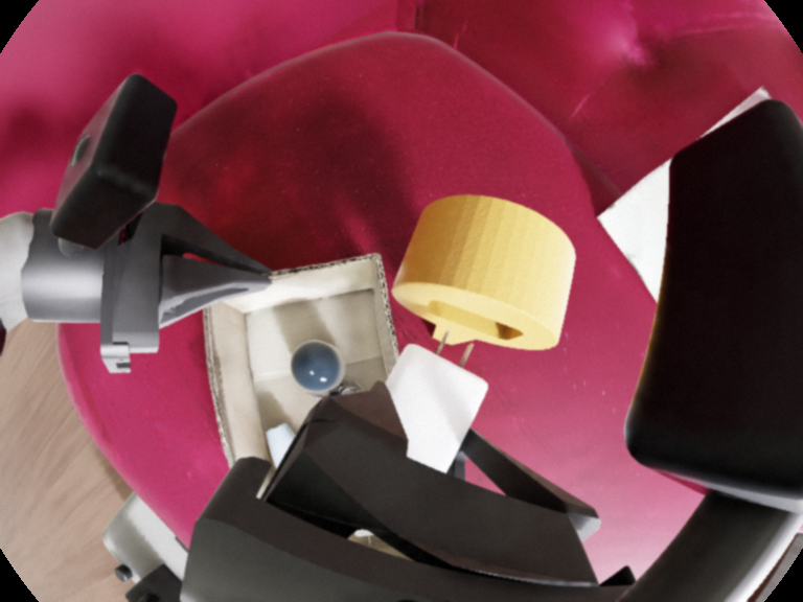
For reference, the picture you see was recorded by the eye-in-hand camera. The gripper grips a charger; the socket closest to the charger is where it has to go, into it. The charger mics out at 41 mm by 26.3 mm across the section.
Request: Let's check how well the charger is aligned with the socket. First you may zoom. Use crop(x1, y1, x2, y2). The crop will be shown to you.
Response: crop(340, 250, 580, 490)
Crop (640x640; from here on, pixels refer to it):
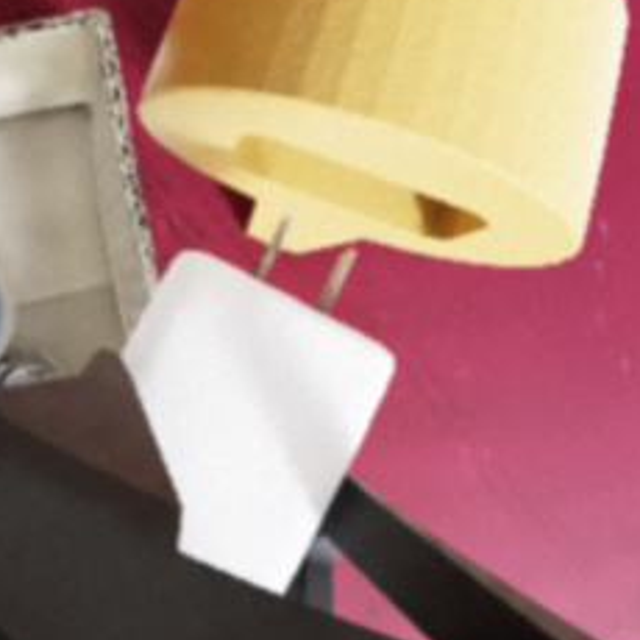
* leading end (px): x=318, y=235
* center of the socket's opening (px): x=354, y=191
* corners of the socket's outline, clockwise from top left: x=244, y=127, x=501, y=223, x=439, y=242, x=225, y=164
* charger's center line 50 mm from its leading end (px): x=187, y=491
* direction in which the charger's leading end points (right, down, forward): [0.47, -0.82, 0.34]
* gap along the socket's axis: 9.6 mm
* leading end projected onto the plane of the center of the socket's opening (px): x=335, y=185
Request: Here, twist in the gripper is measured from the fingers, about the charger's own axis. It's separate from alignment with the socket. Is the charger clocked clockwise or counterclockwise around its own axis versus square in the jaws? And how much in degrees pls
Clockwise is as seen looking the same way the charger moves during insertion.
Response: counterclockwise, 12°
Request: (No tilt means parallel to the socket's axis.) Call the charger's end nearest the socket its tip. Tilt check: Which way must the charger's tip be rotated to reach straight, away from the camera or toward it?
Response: The tip must be rotated 9° toward the camera.
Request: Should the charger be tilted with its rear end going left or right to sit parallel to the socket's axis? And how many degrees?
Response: right, 7°
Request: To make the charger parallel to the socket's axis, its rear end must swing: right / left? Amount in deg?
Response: right, 7°
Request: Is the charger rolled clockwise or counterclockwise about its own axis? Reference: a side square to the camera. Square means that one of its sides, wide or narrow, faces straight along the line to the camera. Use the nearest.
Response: clockwise
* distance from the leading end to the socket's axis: 3.7 mm
